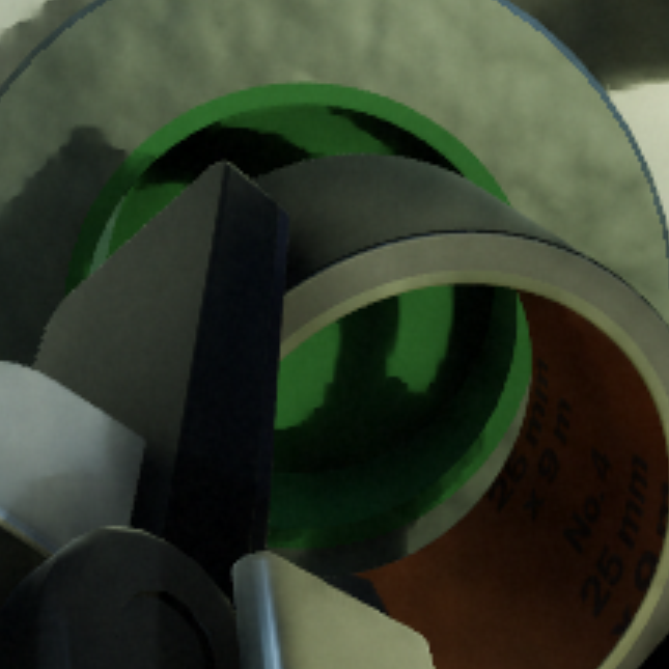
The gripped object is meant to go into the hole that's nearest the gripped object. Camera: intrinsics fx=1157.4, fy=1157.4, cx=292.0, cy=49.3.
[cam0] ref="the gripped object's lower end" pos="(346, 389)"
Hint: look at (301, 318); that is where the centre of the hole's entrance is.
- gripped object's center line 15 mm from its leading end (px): (397, 464)
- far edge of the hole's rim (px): (319, 528)
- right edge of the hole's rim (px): (517, 300)
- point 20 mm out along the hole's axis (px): (303, 379)
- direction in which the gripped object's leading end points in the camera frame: [-0.24, -0.14, 0.96]
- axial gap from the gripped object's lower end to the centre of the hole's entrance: 25.8 mm
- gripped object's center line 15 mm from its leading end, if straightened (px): (355, 454)
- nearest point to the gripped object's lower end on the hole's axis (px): (304, 400)
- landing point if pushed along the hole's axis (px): (335, 309)
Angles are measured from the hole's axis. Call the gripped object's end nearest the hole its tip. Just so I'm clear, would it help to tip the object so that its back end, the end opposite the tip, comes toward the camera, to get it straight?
Yes
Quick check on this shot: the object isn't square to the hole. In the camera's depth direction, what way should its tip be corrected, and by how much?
Away from the camera, 5°
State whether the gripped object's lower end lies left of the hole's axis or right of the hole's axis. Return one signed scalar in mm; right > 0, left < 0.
4.1
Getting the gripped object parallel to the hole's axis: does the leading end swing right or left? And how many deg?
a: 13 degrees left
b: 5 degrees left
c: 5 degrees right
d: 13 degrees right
d
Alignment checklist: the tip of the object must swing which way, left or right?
right
